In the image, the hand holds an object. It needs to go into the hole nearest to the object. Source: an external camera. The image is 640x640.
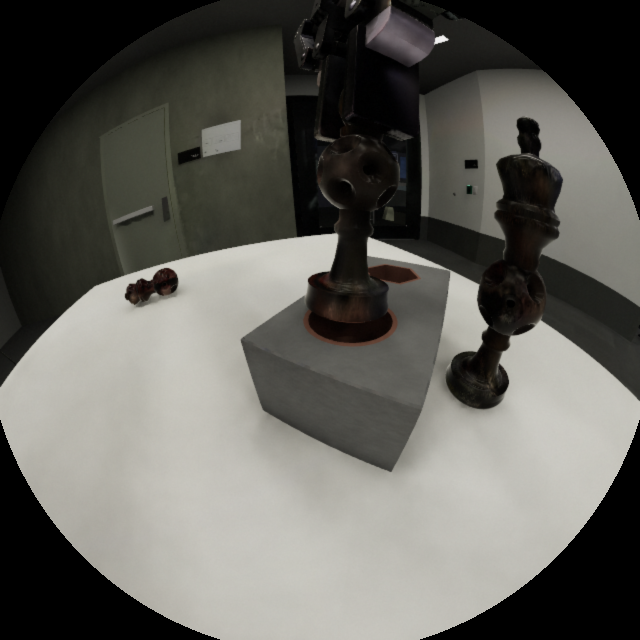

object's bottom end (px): (346, 304)
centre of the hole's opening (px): (350, 317)
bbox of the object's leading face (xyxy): [304, 290, 387, 324]
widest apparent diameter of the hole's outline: 84 px
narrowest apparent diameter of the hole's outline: 43 px
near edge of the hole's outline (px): (350, 342)
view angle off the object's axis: 67°
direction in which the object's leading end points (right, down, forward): [-0.05, 0.89, 0.46]
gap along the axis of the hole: 4.2 mm
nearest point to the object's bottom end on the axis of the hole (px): (350, 307)
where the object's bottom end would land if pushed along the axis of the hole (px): (346, 315)
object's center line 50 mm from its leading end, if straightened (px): (344, 159)
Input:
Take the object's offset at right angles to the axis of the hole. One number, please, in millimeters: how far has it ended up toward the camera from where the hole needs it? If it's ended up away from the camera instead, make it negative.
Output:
-1.9 mm
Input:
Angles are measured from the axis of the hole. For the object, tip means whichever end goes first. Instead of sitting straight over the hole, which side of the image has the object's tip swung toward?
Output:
Left
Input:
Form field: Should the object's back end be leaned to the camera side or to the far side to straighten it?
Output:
The back end should be leaned 4° to the camera side.
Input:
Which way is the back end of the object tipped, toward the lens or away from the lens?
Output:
Away from the lens
